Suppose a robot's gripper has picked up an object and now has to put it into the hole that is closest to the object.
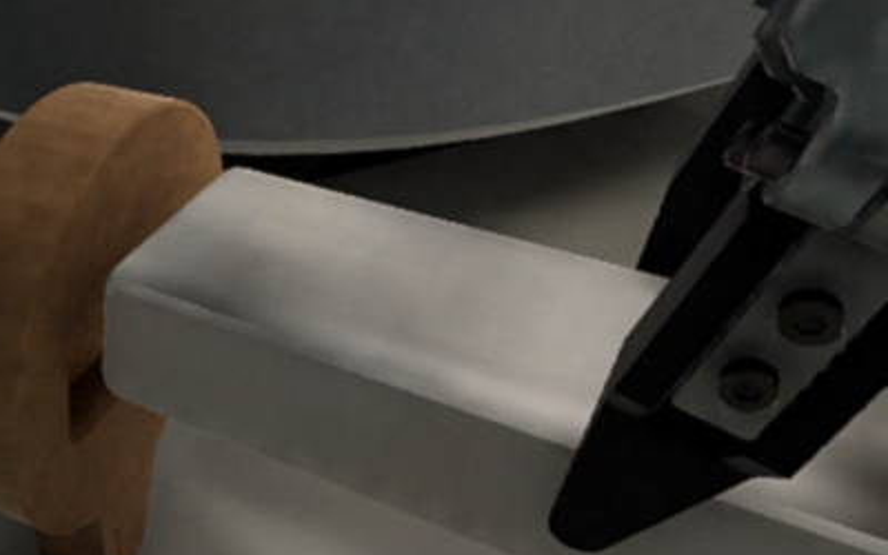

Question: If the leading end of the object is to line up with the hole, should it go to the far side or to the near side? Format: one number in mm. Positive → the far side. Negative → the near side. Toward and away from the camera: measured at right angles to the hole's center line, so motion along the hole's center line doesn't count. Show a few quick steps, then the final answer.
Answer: Leading end at (164, 269), hole at (135, 324)
Gap along the axis ≈ 7.5 mm
Pushed straight in, it lands at (132, 260)
Its miss has a component of 22.4 px to the near side
Scale that way ≈ 1.73 px/mm
Offset = 22.4 / 1.73 = 12.9 mm
So: +12.9

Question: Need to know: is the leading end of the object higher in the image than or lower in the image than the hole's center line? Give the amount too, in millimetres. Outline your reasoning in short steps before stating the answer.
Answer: Leading end at (164, 269), hole at (135, 324)
Gap along the axis ≈ 7.5 mm
Pushed straight in, it lands at (132, 260)
Its miss has a component of 59.5 px toward the top of the picture
Scale that way ≈ 4.61 px/mm
Offset = 59.5 / 4.61 = 12.9 mm
So: 12.9 mm higher

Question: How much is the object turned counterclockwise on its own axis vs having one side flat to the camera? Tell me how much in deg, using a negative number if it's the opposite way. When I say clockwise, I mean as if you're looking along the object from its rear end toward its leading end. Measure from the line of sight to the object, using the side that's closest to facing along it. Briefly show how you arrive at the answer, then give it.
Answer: Across its leading end, its midline runs from (159, 323) to (168, 212)
Square to the camera, that would run from (143, 331) to (184, 207)
So it's rolled about 34° counterclockwise
So: +34

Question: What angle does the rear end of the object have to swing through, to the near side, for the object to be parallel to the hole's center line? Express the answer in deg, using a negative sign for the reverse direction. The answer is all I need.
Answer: 0

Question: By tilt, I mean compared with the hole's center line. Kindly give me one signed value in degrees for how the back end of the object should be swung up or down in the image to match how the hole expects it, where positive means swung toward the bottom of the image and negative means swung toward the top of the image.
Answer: -2°

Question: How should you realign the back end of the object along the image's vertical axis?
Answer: Tilt it up

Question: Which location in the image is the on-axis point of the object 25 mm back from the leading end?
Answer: (278, 307)

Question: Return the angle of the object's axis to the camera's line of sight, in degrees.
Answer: 69

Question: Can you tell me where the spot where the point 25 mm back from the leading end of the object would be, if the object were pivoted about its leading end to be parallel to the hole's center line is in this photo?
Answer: (280, 303)
